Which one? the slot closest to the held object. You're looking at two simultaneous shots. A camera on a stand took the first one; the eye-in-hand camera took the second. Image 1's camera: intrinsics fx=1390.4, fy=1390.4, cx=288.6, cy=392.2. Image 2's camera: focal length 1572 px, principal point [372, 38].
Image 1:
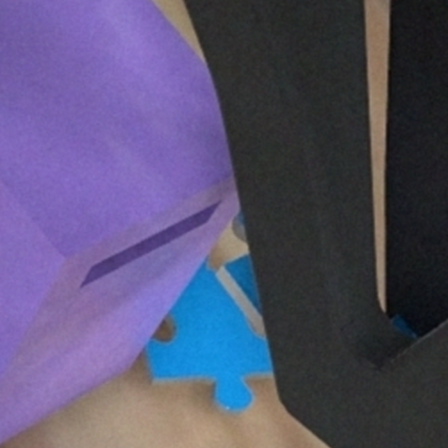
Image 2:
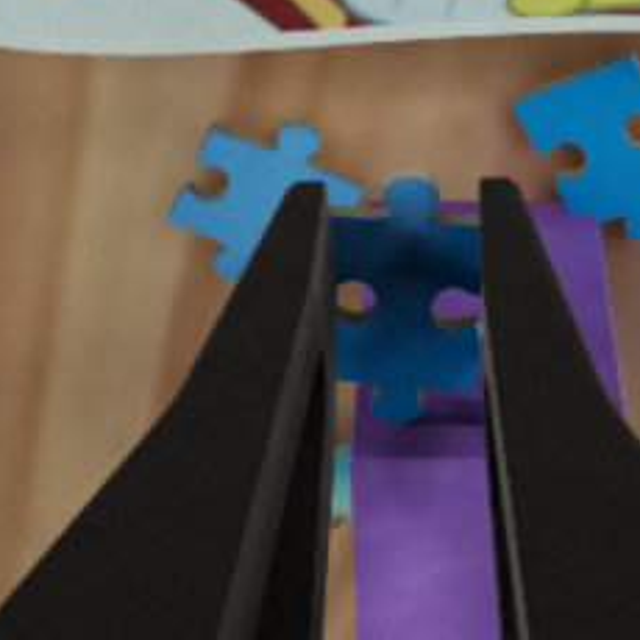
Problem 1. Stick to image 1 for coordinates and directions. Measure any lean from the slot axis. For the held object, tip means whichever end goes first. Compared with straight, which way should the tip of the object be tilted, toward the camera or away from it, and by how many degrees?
Toward the camera, 3°

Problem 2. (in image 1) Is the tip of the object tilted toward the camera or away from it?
away

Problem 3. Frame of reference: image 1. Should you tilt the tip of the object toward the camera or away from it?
toward

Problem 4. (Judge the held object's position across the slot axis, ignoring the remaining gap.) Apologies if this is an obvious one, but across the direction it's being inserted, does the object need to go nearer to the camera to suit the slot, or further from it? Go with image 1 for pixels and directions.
nearer

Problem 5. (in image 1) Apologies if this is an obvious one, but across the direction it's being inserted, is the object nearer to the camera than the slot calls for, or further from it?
further

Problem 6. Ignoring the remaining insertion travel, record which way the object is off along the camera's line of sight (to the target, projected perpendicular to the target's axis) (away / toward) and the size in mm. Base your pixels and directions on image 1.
Away, 4.0 mm

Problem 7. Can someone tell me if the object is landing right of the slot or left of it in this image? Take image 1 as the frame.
It's landing right of it.

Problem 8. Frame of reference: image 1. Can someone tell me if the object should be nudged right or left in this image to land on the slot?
It should be nudged left.

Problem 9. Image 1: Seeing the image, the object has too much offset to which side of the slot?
The right

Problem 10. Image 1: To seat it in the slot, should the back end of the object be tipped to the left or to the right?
right

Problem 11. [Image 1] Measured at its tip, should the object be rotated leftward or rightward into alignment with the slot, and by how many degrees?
Leftward, 2°

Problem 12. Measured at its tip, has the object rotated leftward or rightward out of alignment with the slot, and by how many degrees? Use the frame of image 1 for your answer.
Rightward, 2°
